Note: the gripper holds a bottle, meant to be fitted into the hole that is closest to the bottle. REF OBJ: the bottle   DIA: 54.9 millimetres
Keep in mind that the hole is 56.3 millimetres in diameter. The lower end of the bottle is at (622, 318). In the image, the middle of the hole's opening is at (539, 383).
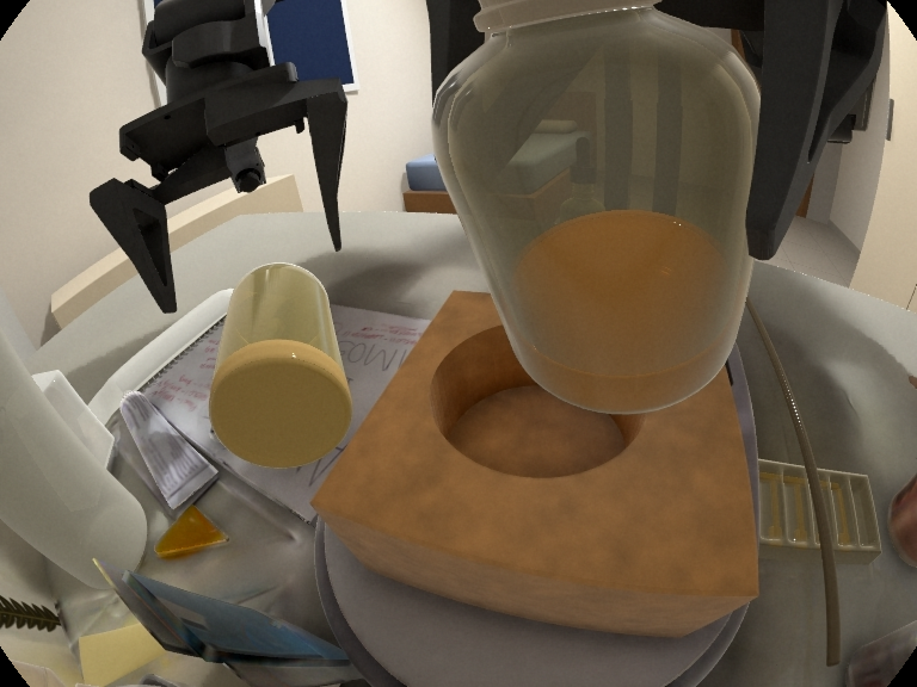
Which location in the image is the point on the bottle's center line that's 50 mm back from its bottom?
(595, 109)
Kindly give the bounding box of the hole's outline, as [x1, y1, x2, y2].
[429, 320, 649, 478]
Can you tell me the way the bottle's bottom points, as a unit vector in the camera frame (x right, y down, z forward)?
[0.35, 0.63, 0.69]
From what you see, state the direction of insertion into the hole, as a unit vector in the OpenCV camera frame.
[0.11, 0.79, 0.60]
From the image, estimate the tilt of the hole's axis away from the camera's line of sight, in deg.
46 deg
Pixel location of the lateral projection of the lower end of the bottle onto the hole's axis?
(541, 330)
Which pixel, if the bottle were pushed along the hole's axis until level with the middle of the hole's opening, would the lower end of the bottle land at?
(613, 369)
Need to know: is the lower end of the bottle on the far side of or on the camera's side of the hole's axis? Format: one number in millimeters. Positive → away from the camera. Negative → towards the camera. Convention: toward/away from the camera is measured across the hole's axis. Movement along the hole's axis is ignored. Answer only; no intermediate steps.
8.3
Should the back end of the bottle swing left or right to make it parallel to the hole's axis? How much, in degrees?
Right, 10 deg
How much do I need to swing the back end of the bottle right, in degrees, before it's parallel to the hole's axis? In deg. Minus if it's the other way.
10
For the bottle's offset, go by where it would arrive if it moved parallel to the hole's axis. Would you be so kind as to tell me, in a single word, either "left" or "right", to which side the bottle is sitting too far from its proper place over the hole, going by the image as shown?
right
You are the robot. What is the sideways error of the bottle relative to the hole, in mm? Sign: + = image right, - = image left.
+18.9 mm
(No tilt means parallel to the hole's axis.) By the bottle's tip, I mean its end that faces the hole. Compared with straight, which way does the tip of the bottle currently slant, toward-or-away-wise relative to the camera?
Away from the camera
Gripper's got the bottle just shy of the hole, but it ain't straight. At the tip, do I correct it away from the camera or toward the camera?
Toward
